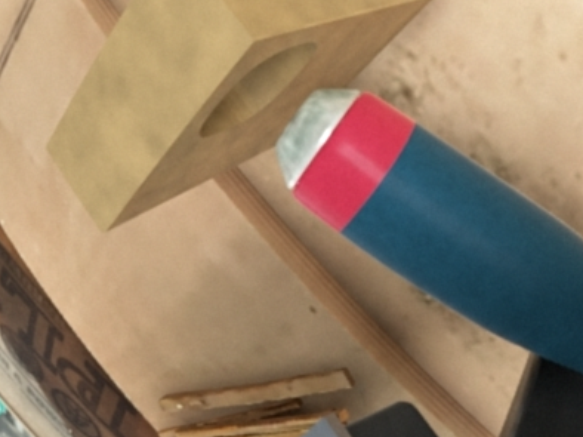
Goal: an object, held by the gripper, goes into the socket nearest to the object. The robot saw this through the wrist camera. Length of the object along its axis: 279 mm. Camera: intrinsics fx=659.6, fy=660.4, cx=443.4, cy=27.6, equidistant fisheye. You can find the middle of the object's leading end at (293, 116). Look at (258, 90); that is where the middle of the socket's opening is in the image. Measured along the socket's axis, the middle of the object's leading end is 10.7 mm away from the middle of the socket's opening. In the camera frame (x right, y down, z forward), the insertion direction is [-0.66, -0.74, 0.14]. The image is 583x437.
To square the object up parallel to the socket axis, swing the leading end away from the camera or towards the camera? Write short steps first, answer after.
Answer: If it were straight, the object would be seen about 80° from end-on
It's seen about 86° from end-on
Its tail end leans 86 - 80 = 6° away from the camera, so its leading end points towards the camera
Final answer: away

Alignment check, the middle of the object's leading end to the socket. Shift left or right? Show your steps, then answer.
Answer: Leading end at (293, 116), socket at (258, 90)
Gap along the axis ≈ 10.7 mm
Pushed straight in, it lands at (267, 83)
Its miss has a component of 10.4 px right
Scale that way ≈ 4.01 px/mm
Offset = 10.4 / 4.01 = 2.6 mm
Final answer: left

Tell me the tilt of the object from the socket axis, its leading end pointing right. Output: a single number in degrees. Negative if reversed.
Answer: -14
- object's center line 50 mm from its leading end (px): (459, 233)
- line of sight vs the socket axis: 76°
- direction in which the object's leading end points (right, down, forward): [-0.81, -0.59, -0.03]
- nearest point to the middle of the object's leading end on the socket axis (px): (285, 123)
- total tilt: 16°
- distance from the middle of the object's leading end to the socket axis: 2.6 mm
